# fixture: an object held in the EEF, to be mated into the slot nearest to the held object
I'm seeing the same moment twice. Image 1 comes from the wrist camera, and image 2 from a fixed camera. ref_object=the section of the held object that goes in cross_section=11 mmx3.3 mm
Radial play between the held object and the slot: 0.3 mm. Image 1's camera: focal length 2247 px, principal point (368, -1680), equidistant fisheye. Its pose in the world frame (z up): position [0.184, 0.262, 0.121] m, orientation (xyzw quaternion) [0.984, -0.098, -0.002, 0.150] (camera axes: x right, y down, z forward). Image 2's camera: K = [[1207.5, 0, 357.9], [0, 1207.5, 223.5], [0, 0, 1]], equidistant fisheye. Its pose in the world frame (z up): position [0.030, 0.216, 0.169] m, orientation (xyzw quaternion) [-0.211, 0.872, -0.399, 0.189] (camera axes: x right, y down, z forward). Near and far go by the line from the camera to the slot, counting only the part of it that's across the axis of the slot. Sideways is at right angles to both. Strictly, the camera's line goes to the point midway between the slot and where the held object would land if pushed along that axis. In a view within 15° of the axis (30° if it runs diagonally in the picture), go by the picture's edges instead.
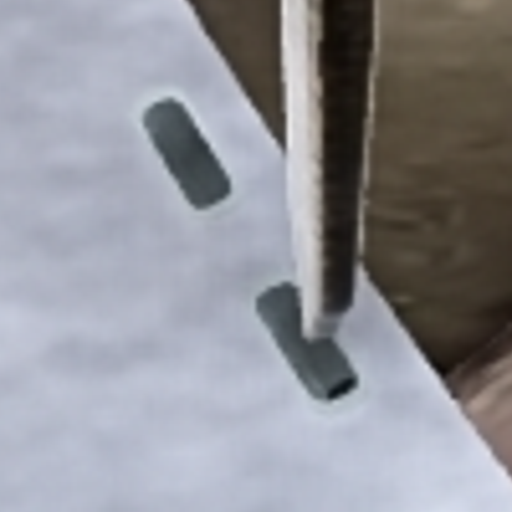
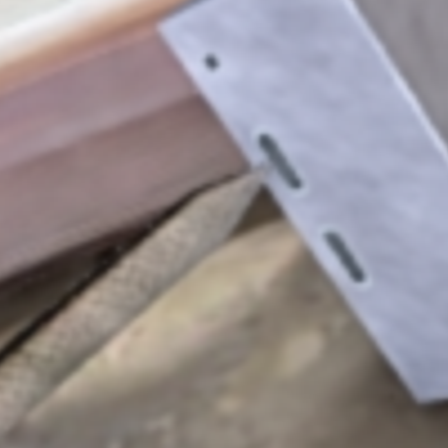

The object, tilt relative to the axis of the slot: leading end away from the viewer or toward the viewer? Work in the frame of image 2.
Toward

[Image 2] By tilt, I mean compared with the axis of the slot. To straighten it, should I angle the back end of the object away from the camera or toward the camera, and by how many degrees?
Toward the camera, 14 degrees

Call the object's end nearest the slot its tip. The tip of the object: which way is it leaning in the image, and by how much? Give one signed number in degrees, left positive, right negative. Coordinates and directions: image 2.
-6°

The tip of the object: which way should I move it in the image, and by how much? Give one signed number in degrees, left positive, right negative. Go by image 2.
6°

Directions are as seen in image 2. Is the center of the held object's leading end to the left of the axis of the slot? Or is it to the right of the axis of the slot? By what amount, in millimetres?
Left, 1 mm

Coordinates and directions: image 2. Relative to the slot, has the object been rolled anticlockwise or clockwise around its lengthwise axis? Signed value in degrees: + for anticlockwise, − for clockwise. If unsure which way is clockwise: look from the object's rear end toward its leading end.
-15

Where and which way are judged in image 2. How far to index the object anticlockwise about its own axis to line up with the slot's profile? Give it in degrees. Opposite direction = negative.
15

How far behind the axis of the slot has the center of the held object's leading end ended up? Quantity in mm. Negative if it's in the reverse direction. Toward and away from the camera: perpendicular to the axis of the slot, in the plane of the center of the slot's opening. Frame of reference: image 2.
1

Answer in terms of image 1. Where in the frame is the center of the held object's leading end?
(321, 333)

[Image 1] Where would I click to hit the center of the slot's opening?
(305, 342)

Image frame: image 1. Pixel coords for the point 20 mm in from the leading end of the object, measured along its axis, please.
(326, 210)

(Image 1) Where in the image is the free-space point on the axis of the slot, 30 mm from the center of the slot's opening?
(197, 194)

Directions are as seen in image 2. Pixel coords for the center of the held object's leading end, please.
(267, 166)

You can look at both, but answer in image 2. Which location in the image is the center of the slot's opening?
(280, 162)

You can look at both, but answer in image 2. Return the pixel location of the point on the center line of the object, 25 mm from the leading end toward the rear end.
(160, 256)

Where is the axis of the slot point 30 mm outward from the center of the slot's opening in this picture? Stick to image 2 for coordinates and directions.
(176, 270)

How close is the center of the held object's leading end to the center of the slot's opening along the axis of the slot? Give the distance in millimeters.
2 mm

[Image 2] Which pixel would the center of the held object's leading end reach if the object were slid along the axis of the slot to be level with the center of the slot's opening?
(272, 160)

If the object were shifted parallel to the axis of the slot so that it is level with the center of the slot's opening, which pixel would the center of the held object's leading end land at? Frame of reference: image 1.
(326, 340)
